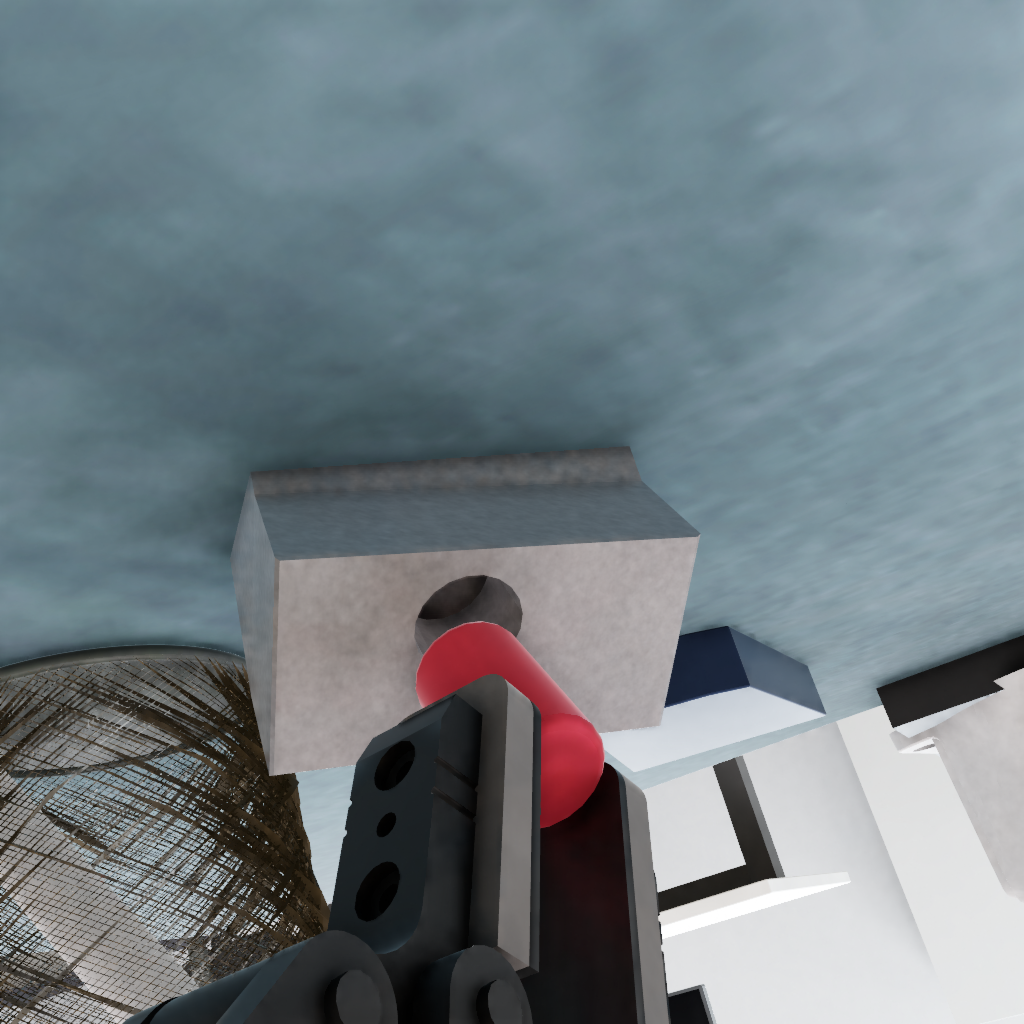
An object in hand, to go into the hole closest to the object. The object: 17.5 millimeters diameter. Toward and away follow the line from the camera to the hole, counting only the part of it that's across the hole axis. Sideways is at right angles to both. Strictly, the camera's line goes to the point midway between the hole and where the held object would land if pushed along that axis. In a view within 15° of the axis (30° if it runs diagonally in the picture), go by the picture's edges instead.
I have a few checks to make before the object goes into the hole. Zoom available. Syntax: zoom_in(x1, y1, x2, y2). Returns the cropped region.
zoom_in(290, 510, 680, 900)
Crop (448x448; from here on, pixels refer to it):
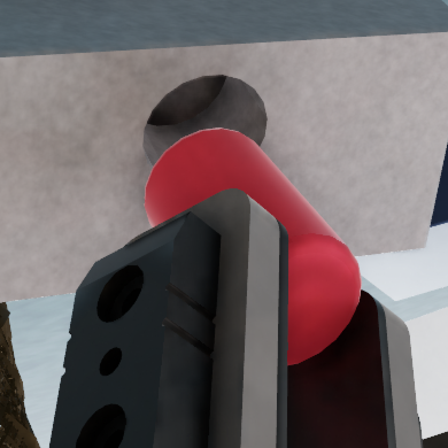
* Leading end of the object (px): (203, 183)
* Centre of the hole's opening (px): (205, 132)
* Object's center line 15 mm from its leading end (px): (248, 242)
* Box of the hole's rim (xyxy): [142, 74, 266, 187]
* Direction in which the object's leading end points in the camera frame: [-0.41, -0.36, 0.84]

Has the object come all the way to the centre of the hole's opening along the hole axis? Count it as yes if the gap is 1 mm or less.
No
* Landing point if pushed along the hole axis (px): (183, 148)

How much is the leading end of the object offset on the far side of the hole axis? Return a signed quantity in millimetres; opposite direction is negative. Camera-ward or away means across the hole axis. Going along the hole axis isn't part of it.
+0.4
